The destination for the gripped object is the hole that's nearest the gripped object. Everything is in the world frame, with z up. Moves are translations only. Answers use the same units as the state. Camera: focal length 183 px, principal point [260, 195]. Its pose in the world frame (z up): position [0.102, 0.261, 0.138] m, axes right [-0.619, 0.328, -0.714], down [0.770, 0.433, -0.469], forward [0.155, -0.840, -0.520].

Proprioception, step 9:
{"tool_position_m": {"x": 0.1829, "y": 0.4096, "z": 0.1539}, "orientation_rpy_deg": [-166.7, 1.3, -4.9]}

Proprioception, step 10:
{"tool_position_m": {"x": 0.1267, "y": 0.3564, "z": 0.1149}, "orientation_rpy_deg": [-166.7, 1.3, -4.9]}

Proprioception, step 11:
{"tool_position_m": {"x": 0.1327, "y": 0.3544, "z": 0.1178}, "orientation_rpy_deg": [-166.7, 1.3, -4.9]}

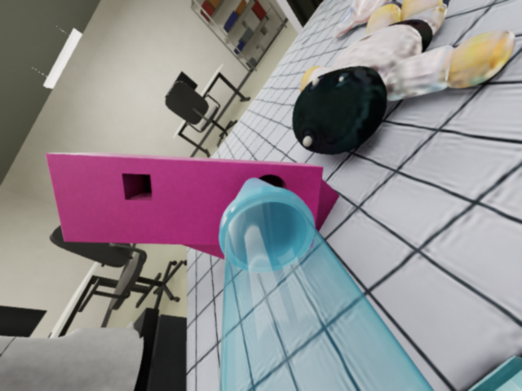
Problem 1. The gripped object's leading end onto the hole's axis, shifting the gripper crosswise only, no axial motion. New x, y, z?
{"x": 0.1299, "y": 0.3579, "z": 0.1088}

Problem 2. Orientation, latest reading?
[-166.7, 1.3, -4.9]

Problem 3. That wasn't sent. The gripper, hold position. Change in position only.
{"x": 0.0000, "y": 0.0000, "z": 0.0000}
